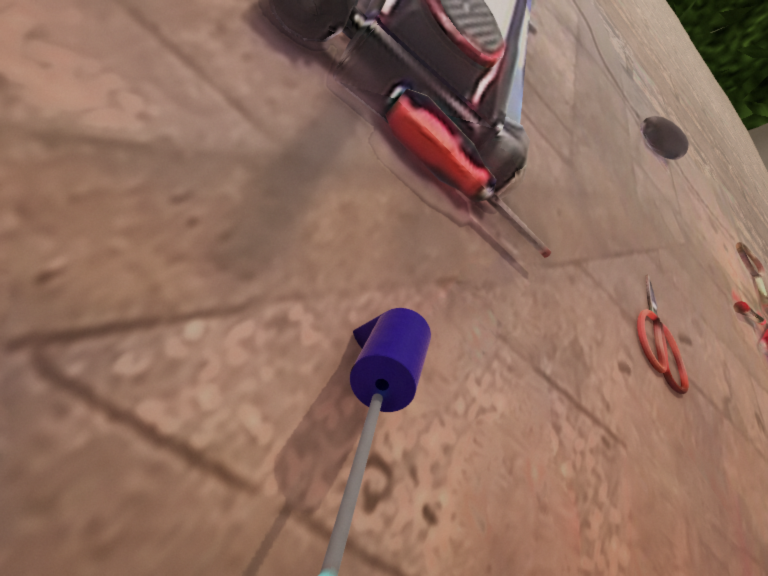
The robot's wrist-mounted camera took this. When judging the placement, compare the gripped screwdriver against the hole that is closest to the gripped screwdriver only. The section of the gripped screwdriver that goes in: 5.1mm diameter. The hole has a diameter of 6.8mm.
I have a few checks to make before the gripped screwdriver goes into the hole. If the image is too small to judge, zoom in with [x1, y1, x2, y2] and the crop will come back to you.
[340, 360, 440, 460]
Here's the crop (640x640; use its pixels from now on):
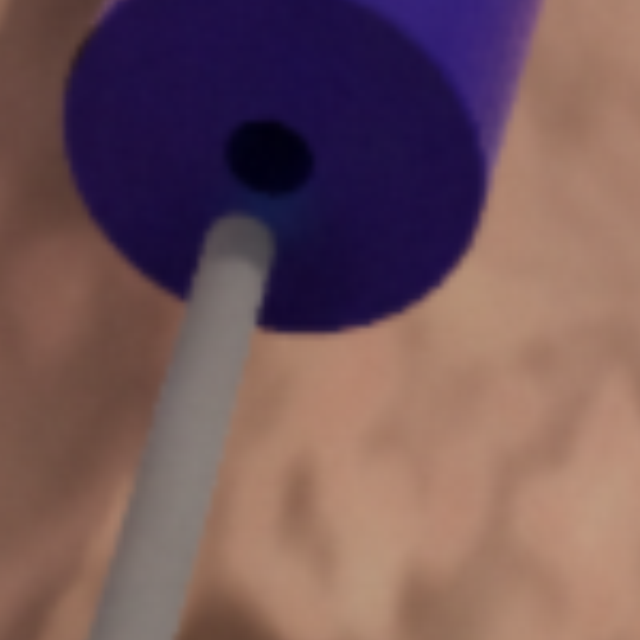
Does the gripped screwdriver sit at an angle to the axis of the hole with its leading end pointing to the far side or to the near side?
Far side
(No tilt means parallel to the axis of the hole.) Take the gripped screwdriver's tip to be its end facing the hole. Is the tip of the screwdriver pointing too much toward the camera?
No
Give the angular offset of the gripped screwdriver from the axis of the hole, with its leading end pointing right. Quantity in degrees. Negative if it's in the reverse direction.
-4
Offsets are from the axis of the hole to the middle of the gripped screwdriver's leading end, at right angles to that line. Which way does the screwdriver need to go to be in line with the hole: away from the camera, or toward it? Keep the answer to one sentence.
It needs to go toward the camera.
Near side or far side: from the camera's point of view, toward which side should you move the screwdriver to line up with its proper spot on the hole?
Near side
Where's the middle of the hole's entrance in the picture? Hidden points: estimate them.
(269, 157)
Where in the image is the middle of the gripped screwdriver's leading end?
(240, 243)
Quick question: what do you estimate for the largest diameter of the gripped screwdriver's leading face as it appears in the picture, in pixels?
68 px
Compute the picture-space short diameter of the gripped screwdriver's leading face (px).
58 px
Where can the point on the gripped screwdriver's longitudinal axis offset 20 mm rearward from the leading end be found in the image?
(197, 400)
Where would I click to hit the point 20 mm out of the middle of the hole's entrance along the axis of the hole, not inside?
(201, 324)
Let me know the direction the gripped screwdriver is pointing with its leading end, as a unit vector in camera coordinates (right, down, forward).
[0.14, -0.31, 0.94]
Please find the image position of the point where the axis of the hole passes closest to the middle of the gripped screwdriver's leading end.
(260, 179)
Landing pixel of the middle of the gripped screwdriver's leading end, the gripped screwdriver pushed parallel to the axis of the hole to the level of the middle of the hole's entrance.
(249, 221)
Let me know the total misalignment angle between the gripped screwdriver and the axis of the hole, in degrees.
7°
